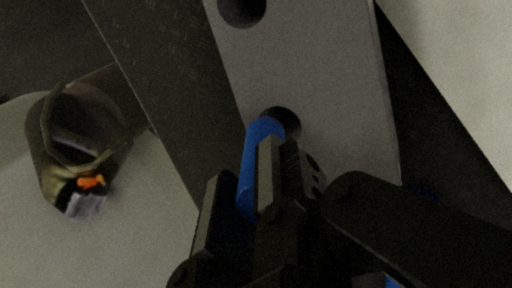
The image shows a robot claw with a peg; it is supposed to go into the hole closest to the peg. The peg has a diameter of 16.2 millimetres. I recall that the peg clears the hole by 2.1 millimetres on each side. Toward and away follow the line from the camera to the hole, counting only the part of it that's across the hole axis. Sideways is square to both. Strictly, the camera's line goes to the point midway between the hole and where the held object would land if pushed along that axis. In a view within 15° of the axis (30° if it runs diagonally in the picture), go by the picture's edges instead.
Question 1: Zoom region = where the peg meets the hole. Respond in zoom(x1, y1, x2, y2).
zoom(220, 70, 340, 190)
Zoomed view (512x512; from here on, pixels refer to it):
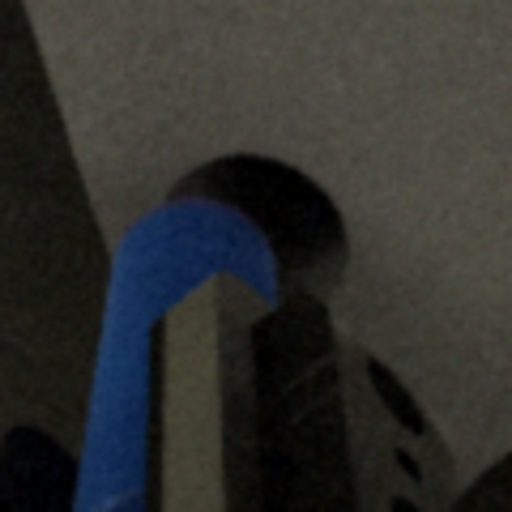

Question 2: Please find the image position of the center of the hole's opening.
(251, 245)

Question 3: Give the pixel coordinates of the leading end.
(194, 269)

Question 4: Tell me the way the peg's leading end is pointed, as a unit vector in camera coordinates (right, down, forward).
[0.05, -0.48, 0.87]

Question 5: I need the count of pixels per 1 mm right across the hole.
9.6

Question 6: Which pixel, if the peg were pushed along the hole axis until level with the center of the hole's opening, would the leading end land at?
(218, 226)

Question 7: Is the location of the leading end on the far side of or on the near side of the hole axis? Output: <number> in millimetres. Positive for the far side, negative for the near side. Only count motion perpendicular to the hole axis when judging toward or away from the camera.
-0.2

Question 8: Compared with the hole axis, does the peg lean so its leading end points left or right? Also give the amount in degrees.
left, 12 degrees

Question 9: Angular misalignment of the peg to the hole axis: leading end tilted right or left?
left
